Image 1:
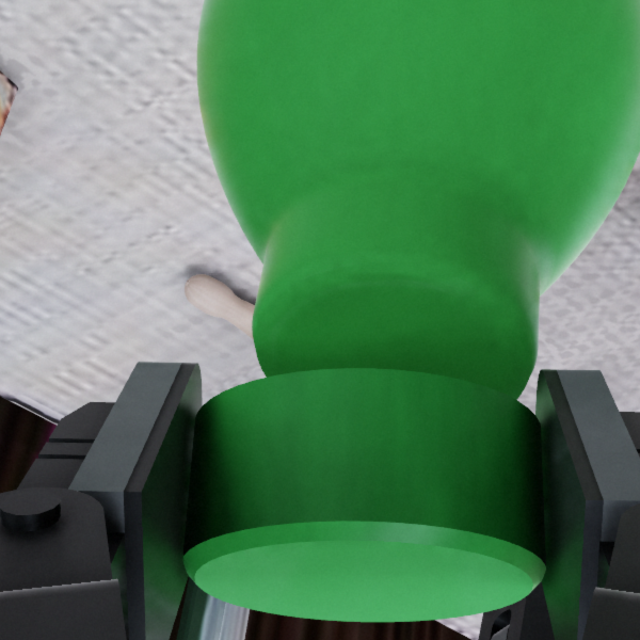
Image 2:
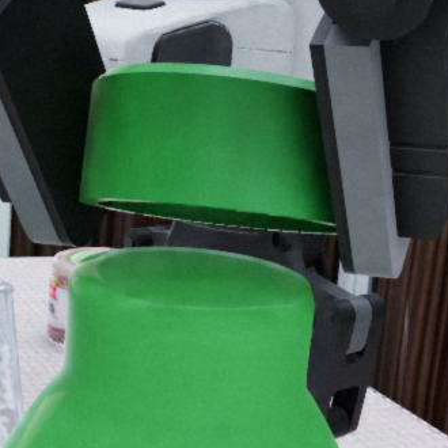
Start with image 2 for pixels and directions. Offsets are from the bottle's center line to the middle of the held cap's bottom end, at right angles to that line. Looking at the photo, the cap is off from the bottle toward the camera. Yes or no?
No
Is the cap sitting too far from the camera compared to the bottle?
Yes
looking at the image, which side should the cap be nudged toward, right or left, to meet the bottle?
left
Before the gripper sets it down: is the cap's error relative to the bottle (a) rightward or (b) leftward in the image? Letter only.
a
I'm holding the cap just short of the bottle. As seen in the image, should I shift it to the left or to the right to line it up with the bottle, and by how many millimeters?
To the left, 3.3 mm
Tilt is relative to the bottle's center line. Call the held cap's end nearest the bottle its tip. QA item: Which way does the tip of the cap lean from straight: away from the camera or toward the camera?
The tip leans 15° toward the camera.
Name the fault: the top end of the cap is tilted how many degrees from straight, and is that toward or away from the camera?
15 degrees away from the camera
